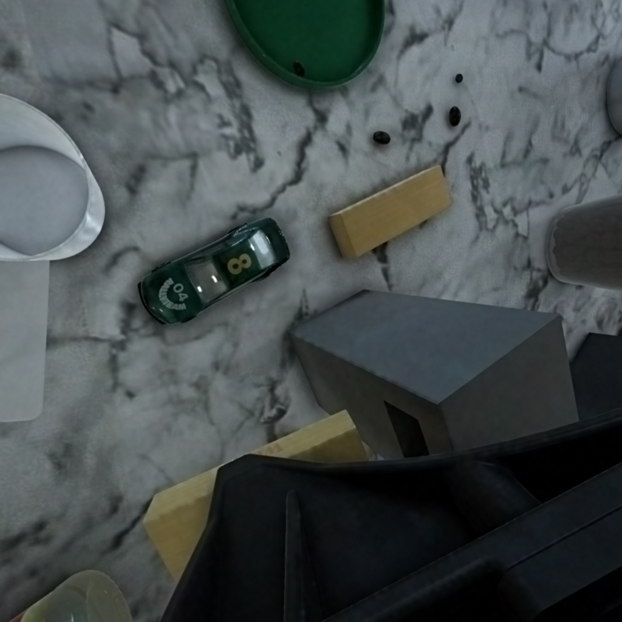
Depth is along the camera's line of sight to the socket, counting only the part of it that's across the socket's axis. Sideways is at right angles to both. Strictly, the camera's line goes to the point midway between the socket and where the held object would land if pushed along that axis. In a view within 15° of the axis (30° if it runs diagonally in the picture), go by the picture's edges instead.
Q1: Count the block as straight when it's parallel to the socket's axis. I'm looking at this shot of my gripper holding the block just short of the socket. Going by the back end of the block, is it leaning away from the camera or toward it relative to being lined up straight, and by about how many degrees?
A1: Away from the camera, 12.3°

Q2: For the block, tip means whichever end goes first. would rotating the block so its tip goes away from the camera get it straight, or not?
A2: yes

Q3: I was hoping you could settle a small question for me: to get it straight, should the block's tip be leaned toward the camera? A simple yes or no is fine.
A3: No

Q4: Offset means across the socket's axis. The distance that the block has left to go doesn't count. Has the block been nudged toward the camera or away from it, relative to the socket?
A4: Away from it

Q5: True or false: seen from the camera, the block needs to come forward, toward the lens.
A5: True

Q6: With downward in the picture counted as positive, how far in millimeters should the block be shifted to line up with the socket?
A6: +8 mm

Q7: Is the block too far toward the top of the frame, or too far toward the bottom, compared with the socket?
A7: Too far toward the top

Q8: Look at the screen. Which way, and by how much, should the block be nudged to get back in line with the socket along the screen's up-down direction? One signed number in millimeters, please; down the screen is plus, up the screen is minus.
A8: +8 mm

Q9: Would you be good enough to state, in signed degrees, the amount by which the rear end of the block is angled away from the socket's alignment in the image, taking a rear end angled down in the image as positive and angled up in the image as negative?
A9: -10.8°

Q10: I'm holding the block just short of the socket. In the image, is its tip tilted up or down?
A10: Down

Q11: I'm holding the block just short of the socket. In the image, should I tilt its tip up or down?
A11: Up
